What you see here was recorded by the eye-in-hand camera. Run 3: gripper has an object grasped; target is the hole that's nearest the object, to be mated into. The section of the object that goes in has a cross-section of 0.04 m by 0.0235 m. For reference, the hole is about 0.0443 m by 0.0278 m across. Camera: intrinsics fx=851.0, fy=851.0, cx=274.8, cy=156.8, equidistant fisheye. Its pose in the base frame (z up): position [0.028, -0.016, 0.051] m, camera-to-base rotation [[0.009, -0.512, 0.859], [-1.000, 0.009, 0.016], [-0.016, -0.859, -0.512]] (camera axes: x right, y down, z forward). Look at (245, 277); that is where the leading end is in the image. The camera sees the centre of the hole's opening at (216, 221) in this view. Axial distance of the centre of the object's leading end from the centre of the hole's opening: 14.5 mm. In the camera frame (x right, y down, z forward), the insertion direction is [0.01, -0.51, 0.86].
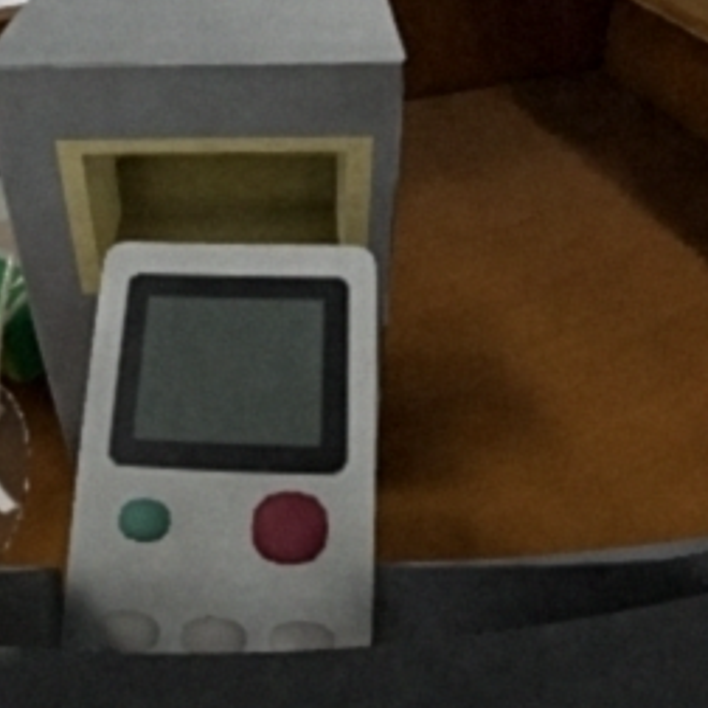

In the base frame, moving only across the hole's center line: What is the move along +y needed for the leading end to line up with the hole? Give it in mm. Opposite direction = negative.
5.5
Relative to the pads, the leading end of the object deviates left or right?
Right
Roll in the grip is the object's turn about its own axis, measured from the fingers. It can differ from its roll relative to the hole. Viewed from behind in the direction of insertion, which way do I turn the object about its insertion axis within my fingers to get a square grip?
Clockwise
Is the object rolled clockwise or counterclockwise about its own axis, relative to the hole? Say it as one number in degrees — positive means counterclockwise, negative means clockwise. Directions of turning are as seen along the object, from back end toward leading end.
1.5
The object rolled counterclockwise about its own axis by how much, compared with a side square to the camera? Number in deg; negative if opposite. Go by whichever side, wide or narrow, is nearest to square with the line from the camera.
6.4
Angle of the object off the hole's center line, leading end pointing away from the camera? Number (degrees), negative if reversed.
-26.8
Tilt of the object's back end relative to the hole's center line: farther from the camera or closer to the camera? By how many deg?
Farther, 26.8°
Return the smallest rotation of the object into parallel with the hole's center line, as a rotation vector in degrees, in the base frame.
[0, 27, 2]
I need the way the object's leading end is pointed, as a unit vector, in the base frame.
[0.89, -0.04, 0.45]
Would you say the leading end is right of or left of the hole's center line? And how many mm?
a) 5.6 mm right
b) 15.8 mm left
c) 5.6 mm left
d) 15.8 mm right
a
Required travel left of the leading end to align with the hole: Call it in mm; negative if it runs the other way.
5.6
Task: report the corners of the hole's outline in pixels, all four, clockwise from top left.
(81, 153), (347, 150), (342, 282), (102, 283)
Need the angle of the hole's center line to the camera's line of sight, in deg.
35.4°
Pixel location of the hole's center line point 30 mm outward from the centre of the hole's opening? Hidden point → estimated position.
(203, 340)
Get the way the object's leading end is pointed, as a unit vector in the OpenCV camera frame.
[0.04, -0.84, 0.54]
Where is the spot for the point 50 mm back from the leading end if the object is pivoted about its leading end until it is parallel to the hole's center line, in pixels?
(230, 544)
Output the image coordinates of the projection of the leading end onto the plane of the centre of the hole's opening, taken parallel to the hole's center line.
(248, 225)
